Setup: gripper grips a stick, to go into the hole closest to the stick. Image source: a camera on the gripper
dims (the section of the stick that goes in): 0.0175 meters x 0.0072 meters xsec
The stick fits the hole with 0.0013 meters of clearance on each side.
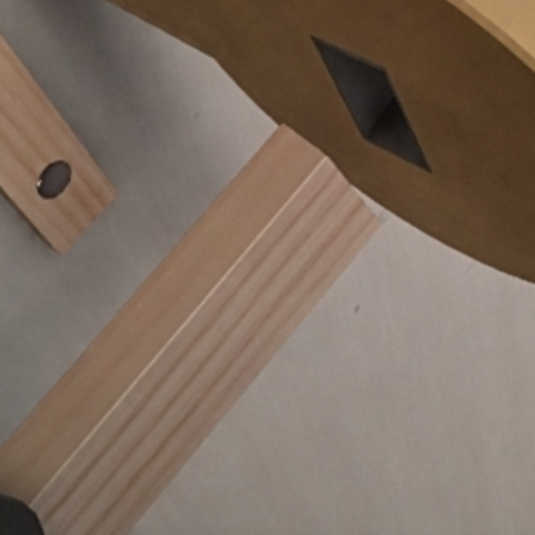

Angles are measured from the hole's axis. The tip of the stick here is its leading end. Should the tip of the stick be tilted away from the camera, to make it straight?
Yes

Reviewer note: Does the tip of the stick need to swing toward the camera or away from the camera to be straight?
The tip needs to swing 8.4° away from the camera.

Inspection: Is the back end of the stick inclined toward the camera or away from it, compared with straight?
The back end is inclined 8.4° away from the camera.

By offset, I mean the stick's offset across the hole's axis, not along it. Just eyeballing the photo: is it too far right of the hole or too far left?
It's too far right.

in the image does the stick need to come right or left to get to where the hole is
left

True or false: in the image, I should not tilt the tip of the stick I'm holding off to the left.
False

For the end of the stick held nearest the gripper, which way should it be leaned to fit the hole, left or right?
right

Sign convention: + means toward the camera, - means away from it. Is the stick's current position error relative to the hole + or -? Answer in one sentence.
The error is +.

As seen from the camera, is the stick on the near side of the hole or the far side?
near
